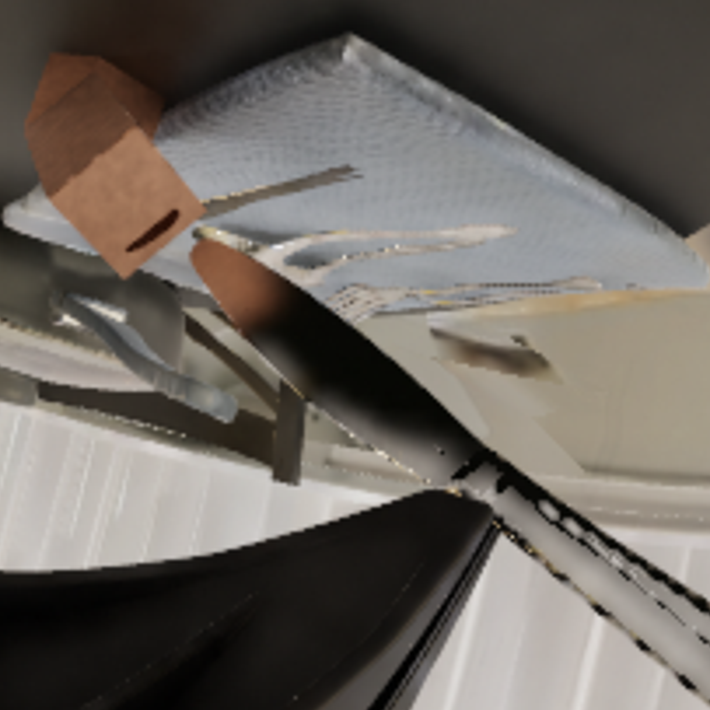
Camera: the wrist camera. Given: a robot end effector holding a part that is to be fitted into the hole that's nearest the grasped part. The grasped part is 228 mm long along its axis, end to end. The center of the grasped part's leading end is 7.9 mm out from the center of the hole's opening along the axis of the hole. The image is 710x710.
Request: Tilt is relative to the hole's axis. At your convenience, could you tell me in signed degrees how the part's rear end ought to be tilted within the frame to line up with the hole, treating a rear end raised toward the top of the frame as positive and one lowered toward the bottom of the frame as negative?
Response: -4°

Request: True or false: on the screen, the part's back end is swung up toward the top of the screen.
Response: True
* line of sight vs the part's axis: 32°

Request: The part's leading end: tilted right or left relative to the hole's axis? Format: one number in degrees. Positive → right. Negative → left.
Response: -6

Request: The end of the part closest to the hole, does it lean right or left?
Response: It leans left.
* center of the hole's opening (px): (154, 233)
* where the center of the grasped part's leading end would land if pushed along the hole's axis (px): (187, 232)
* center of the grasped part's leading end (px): (195, 244)
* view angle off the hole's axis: 29°
